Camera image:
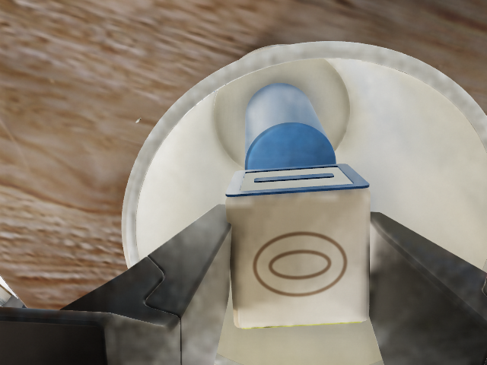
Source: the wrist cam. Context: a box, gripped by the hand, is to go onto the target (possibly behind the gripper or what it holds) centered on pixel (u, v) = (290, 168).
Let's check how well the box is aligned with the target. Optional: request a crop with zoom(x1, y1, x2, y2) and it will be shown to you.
zoom(160, 50, 430, 320)
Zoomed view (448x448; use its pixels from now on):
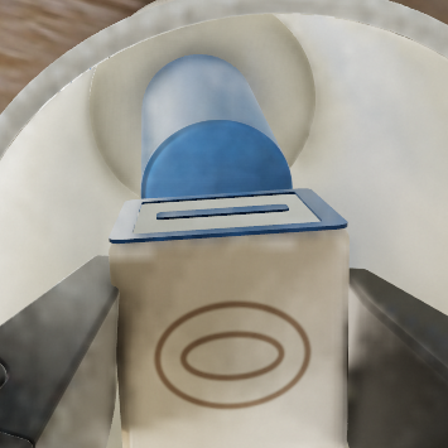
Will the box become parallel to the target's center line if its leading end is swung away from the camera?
No
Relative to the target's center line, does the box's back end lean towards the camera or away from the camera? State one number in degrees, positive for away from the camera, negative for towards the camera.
-10
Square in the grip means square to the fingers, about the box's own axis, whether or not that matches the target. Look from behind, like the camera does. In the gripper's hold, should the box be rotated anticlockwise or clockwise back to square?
It should be rotated clockwise by 6 degrees.
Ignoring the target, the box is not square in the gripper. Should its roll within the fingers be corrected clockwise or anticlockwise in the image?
Clockwise
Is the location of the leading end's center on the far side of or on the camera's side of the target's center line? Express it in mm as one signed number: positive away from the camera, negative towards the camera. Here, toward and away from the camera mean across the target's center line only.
4
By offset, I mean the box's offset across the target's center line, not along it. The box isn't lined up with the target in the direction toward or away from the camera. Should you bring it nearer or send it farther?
Nearer
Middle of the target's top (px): (216, 195)
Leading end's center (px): (220, 285)
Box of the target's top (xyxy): [140, 121, 293, 263]
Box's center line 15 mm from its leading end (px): (228, 320)
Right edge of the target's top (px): (293, 179)
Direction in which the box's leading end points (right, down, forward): [0.02, -0.24, 0.97]
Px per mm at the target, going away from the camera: 4.8
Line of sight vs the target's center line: 23°
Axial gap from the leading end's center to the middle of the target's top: 28 mm
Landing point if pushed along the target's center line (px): (206, 216)
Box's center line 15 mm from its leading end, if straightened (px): (229, 336)
